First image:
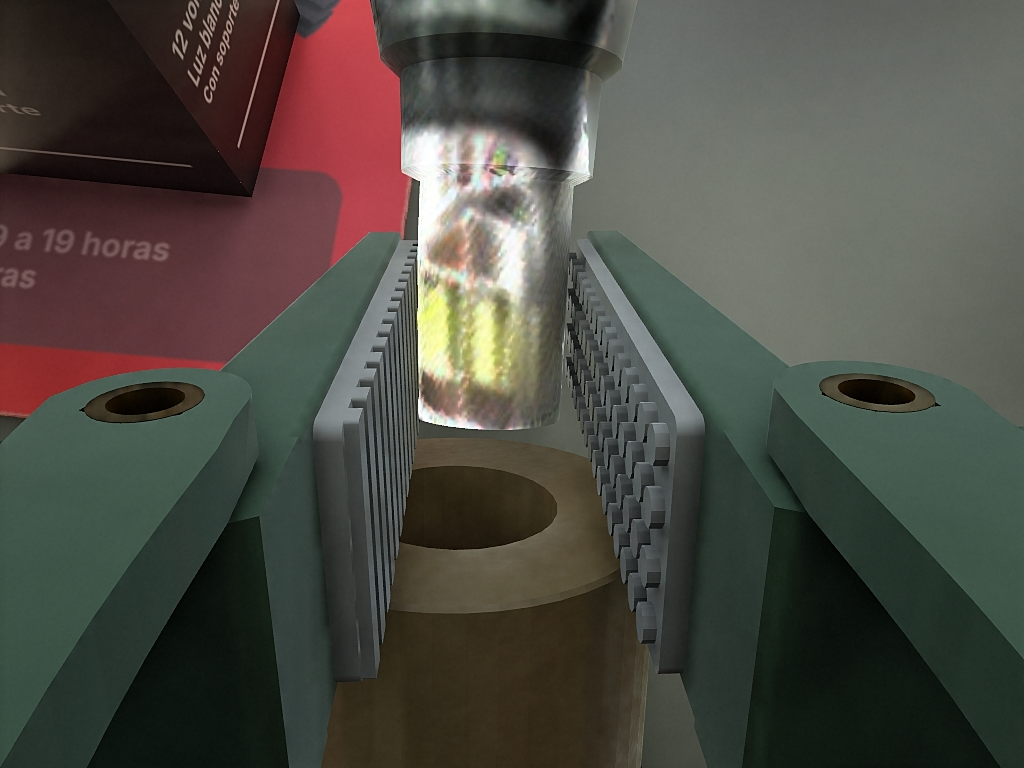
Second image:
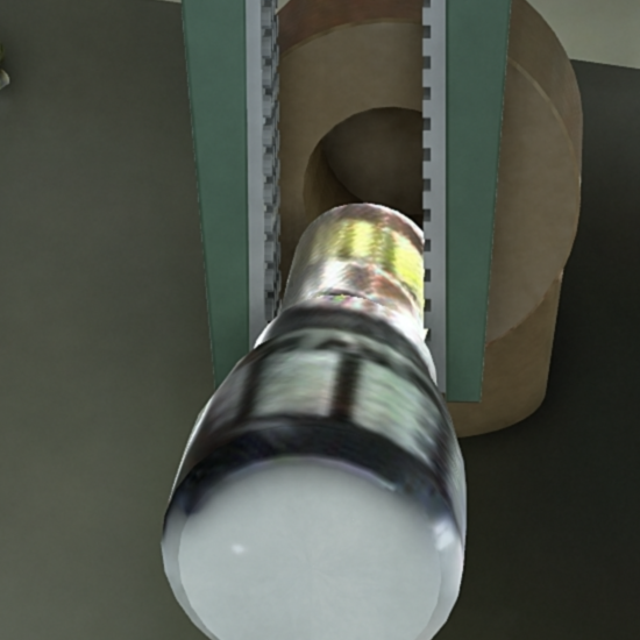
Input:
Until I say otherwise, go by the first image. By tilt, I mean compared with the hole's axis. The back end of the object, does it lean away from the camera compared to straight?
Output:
Yes

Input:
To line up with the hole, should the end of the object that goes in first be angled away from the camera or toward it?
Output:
away

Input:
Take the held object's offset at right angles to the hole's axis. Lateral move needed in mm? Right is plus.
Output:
-4 mm

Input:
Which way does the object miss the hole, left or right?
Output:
right

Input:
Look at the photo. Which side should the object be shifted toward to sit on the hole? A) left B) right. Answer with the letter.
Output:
A

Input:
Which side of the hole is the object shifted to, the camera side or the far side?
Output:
The far side, 7 mm.

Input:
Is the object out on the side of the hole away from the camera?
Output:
Yes

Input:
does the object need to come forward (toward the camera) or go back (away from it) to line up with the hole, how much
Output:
forward, 7 mm
